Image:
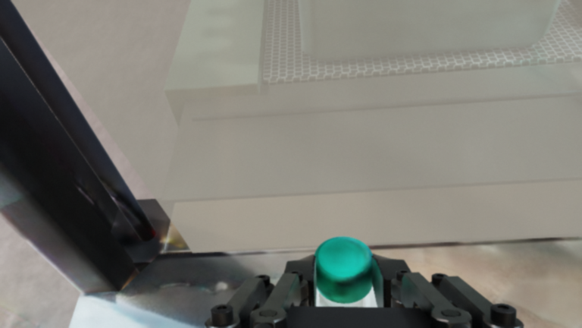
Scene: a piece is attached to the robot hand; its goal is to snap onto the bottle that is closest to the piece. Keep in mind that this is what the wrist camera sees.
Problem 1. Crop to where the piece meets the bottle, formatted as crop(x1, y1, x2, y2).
crop(270, 218, 380, 328)
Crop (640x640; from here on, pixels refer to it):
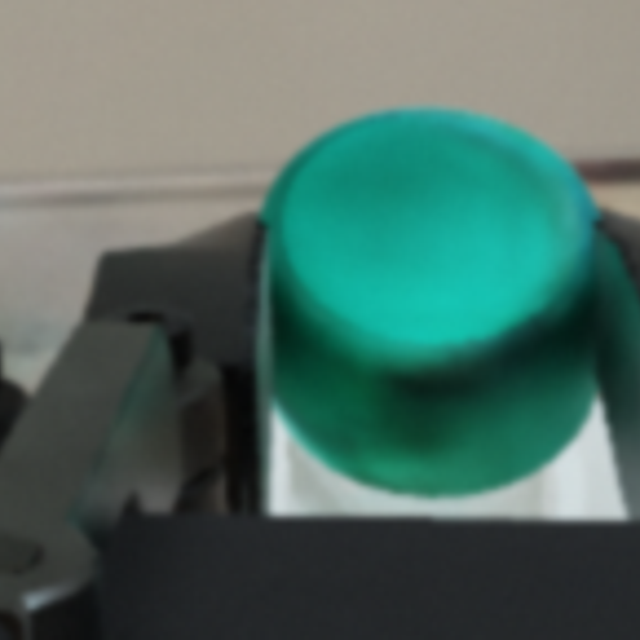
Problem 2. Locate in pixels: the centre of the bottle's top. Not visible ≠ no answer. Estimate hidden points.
(419, 404)
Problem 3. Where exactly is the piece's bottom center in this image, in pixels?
(428, 355)
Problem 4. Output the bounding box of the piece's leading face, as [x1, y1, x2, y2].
[260, 226, 601, 500]
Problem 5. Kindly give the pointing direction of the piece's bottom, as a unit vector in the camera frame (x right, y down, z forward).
[0.07, 0.80, 0.59]
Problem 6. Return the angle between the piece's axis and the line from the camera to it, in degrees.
39 degrees
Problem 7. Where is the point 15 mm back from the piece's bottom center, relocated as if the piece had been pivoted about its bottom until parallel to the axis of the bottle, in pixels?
(429, 275)
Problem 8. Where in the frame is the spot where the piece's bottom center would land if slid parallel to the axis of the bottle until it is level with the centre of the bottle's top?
(428, 401)
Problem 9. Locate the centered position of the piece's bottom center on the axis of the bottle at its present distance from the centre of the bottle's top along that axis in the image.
(419, 358)
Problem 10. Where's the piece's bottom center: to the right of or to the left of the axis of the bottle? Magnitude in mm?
right, 0.9 mm
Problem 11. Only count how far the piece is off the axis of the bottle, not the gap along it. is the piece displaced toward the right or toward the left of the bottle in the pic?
toward the right
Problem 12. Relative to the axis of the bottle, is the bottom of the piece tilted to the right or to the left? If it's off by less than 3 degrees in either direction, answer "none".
none
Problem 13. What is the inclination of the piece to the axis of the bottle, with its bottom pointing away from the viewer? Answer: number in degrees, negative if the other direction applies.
-12
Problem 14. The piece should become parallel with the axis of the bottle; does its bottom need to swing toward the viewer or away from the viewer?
away
